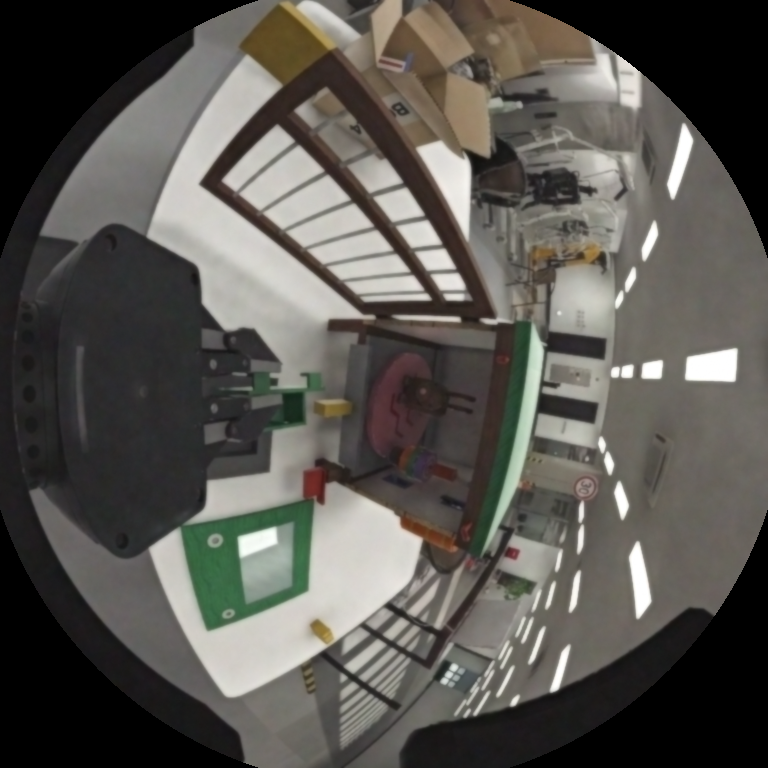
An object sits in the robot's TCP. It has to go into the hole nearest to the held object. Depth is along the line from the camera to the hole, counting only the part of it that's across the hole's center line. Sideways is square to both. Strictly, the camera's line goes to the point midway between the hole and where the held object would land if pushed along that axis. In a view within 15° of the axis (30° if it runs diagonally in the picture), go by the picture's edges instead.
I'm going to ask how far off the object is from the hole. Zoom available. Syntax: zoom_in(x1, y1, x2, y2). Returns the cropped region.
zoom_in(130, 300, 340, 510)
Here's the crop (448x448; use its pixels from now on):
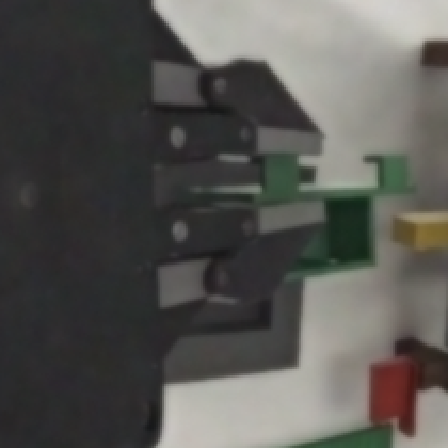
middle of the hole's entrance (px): (195, 291)
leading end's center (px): (261, 227)
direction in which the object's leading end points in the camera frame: [-0.83, 0.00, 0.55]
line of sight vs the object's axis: 30°
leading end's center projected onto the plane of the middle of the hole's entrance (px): (248, 221)
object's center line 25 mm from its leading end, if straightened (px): (292, 243)
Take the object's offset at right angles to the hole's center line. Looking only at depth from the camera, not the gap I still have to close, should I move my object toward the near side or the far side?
Toward the near side.
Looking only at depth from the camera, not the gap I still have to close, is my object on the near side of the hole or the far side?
It's on the far side.
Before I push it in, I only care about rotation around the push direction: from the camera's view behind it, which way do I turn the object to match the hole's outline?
Clockwise
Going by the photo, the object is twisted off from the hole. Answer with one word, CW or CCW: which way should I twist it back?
CW
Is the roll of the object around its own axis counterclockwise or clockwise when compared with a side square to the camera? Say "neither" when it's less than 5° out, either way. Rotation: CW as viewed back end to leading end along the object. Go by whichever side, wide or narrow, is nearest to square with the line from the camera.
counterclockwise
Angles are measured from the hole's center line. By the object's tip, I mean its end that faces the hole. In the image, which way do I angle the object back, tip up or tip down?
Tip up
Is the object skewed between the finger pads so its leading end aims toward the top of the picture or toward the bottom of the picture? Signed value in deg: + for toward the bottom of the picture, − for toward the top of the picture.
0
